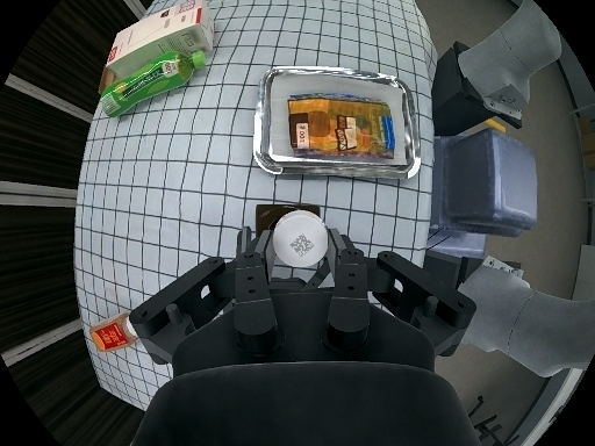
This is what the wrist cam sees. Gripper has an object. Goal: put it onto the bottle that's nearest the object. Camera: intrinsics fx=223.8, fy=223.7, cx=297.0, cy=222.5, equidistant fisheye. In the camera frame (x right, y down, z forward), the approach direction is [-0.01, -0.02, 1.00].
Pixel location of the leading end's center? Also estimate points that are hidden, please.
(300, 236)
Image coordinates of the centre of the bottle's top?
(286, 236)
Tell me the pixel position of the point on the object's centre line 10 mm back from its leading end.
(300, 241)
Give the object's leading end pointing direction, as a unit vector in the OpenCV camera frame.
[0.01, -0.26, 0.97]
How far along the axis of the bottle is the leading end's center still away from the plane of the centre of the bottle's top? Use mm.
Unclear when looking along the axis: roughly 1 to 19 mm. A side view would settle it.
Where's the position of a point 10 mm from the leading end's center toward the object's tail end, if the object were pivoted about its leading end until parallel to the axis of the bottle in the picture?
(300, 237)
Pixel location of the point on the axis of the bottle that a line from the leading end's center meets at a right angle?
(285, 237)
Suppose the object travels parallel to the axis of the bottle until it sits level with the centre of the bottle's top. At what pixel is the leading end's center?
(300, 235)
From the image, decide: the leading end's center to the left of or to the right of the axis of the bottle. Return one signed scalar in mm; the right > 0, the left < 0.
10.5
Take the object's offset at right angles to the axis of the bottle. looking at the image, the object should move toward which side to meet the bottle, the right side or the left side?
the left side
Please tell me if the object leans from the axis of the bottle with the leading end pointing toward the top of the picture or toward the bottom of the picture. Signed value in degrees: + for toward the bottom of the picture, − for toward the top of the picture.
-13
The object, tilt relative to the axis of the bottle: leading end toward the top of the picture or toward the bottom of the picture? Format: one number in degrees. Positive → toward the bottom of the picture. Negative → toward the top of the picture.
-13
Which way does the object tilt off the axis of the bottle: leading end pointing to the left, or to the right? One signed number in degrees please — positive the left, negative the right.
-2
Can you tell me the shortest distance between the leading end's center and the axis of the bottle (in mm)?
10.6 mm
